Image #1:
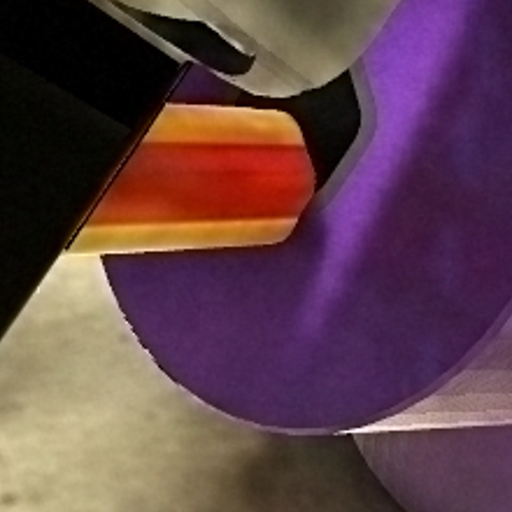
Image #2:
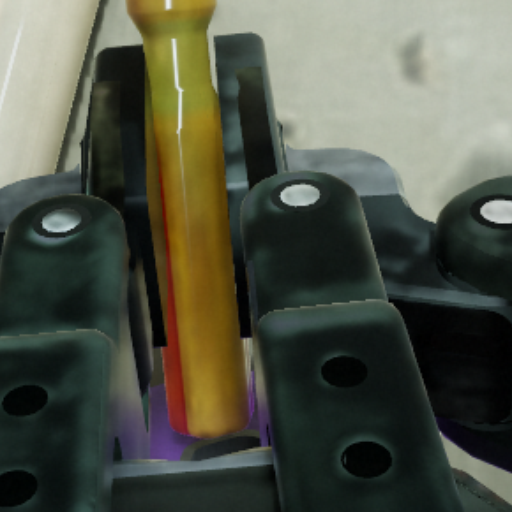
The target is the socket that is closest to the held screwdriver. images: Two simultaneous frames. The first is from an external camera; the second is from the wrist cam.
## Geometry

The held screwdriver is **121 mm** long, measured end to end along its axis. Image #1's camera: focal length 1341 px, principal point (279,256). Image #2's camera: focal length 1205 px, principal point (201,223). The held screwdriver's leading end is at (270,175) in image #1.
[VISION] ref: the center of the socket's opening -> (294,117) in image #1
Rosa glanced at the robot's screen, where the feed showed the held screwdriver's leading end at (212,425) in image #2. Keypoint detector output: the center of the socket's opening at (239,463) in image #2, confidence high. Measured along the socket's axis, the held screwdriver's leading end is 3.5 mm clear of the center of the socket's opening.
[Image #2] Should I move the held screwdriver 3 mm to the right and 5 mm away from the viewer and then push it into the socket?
No. That move goes the wrong way. Tilt the held screwdriver's rear end 7° toward the viewer, pivoting on its leading end. Shift the held screwdriver 3 mm to the right and 5 mm toward the viewer. Then push it straight in.
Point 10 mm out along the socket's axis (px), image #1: (216,99)
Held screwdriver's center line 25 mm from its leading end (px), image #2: (195,246)
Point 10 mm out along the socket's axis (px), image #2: (233,396)
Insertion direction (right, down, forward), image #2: [0.08, 0.94, 0.34]
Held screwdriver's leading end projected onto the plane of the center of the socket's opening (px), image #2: (214,447)
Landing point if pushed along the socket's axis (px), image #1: (296,179)
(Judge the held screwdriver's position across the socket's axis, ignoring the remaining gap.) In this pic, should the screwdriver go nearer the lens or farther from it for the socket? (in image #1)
Farther
